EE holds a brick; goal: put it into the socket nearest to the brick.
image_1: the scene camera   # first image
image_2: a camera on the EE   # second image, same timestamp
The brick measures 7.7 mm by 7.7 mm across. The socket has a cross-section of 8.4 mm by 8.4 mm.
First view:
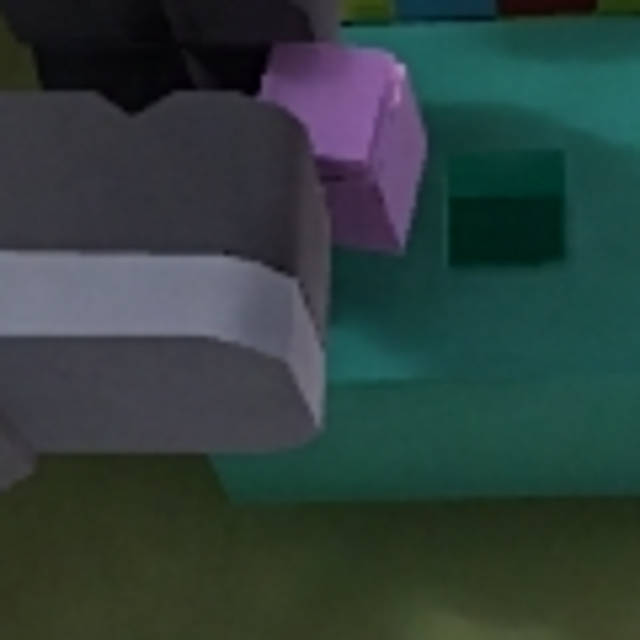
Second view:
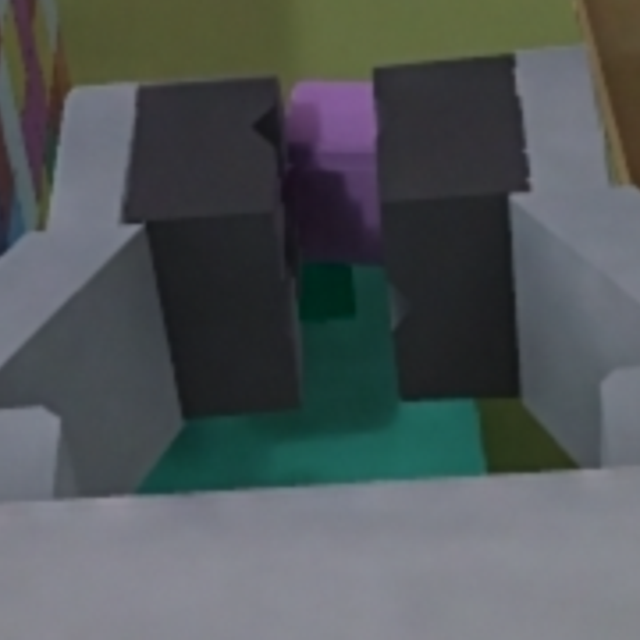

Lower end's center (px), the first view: (355, 190)
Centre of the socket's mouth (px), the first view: (503, 207)
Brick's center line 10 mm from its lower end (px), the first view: (325, 112)
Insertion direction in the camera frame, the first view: [0.04, 0.24, 0.97]
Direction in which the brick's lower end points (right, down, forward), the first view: [0.12, 0.25, 0.96]
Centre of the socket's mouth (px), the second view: (301, 289)
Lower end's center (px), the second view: (352, 229)
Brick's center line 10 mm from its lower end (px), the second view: (339, 127)
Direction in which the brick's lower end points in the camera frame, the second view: [0.15, 0.76, 0.63]
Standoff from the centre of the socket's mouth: 13 mm
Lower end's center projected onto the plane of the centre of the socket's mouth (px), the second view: (366, 358)
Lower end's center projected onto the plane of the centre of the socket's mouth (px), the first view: (373, 275)
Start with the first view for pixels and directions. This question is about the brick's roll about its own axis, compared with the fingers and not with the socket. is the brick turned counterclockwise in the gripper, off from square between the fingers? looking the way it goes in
no
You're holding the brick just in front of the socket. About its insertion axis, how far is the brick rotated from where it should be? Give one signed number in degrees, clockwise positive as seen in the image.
+12°
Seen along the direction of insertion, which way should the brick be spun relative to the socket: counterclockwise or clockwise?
It should be spun counterclockwise.
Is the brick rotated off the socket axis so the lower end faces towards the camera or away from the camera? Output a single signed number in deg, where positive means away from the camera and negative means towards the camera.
-1
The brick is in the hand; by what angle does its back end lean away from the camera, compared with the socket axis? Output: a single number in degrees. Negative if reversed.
+1
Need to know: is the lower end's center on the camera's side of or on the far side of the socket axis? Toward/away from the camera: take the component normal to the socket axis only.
Camera's side
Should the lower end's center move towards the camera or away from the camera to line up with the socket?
Away
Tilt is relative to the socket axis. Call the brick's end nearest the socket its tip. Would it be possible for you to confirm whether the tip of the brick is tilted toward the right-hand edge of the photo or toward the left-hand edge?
It is tilted toward the right-hand edge.
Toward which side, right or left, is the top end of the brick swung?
left
